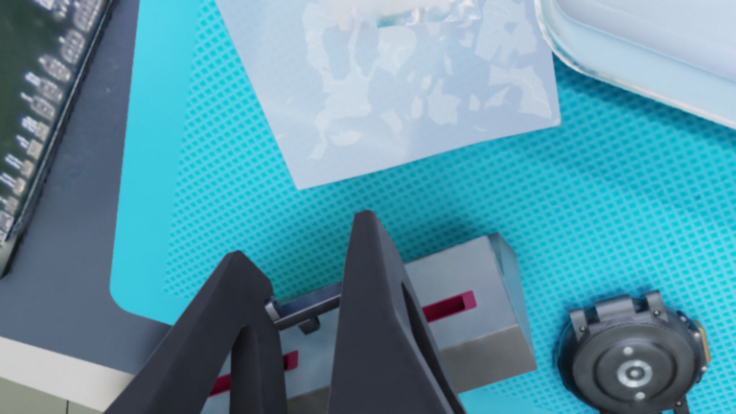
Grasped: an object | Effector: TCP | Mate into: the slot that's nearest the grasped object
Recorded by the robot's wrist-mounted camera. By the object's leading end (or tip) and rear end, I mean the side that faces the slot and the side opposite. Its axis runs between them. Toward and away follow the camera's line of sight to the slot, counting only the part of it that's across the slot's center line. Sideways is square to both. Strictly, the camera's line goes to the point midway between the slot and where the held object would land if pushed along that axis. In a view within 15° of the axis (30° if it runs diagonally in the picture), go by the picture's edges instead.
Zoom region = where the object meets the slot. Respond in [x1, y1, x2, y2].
[230, 164, 480, 414]
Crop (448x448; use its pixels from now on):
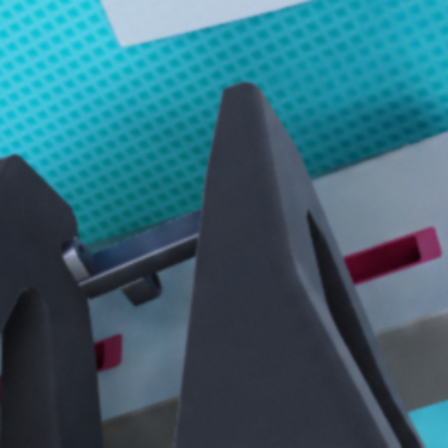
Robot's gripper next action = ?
Roll the object 2.8 degrees clockwise, as seen from its rear end. Shift the object 13 mm right and 9 mm away from the camera. Then push it straight in.
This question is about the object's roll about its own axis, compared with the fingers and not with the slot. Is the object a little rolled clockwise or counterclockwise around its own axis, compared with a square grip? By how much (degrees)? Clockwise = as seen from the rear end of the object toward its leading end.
Counterclockwise, 7.4 degrees
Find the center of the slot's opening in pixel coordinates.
(327, 278)
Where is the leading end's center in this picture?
(208, 272)
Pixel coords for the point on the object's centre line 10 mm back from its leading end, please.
(170, 220)
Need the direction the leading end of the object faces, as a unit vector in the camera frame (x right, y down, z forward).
[0.41, 0.71, 0.57]
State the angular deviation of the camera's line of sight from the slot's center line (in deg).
42.9 degrees
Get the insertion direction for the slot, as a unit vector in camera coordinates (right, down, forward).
[0.40, 0.71, 0.58]
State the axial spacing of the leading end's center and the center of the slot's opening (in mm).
22 mm
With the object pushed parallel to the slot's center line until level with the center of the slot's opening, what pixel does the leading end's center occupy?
(276, 370)
